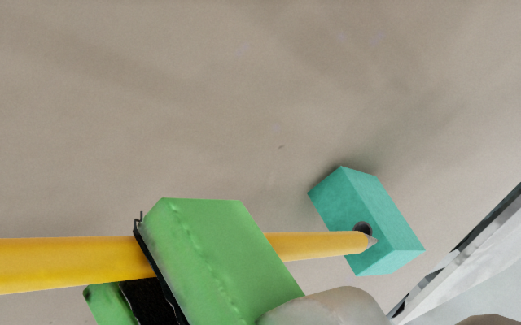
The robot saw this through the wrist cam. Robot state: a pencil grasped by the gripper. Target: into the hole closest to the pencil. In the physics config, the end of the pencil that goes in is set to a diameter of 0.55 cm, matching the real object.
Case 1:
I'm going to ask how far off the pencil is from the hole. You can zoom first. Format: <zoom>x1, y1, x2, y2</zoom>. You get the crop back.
<zoom>330, 190, 440, 300</zoom>
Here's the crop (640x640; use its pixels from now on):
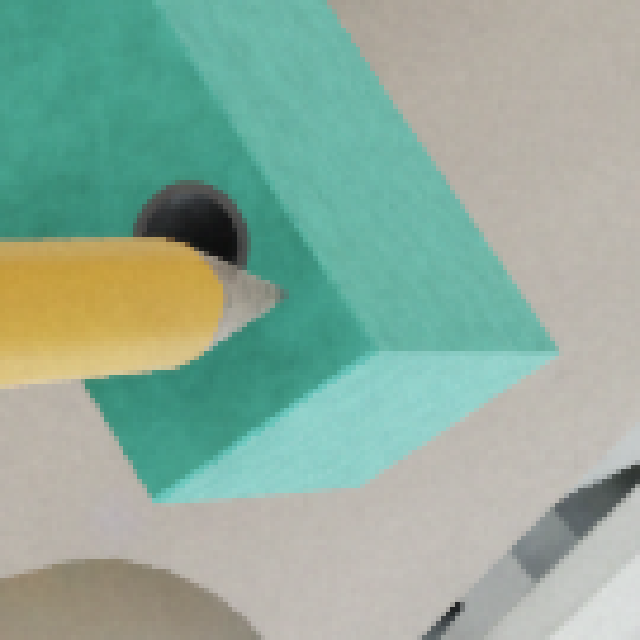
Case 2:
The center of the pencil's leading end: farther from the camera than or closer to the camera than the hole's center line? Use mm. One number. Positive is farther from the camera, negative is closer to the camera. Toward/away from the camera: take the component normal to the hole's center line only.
-6.6
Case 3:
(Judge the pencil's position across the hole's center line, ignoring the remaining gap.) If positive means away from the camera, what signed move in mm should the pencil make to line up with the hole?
+6.6 mm
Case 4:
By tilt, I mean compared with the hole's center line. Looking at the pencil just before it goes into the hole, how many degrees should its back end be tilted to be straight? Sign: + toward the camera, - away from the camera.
-3°
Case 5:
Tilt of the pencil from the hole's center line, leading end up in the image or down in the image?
Up
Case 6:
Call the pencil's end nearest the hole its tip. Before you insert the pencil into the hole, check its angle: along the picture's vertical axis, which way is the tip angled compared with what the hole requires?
Up
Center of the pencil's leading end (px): [284, 294]
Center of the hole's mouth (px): [190, 243]
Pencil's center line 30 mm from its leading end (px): [92, 307]
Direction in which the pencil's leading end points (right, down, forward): [0.52, 0.10, 0.85]
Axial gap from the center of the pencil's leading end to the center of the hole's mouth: 0.8 mm
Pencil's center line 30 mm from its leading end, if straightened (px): [69, 283]
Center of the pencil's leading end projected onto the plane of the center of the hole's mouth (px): [289, 294]
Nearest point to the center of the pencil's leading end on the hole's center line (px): [184, 243]
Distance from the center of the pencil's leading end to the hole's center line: 7.2 mm
